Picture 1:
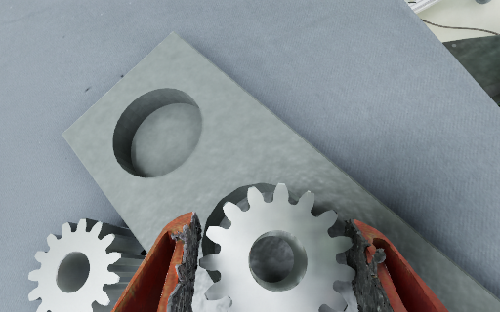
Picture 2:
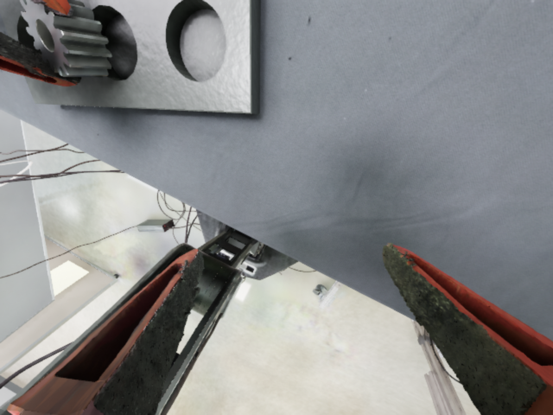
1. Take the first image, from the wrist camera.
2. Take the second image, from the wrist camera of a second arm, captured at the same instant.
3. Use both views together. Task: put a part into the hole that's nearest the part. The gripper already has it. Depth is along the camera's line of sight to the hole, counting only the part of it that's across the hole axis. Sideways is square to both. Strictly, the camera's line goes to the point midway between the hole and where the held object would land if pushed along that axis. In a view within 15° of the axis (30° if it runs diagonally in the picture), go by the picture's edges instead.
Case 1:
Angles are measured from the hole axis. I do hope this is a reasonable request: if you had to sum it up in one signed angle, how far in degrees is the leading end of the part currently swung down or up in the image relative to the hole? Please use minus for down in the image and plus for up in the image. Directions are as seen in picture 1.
+4°
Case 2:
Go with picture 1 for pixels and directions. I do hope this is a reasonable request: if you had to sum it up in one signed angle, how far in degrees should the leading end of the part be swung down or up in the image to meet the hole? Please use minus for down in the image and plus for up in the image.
-4°
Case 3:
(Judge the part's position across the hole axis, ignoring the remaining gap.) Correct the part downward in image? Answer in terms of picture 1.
No
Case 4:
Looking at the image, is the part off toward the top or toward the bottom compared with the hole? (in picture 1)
It's off toward the bottom of the image.
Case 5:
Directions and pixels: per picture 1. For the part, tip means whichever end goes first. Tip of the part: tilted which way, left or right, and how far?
14° to the left
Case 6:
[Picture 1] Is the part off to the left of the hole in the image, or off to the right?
It's off to the right.
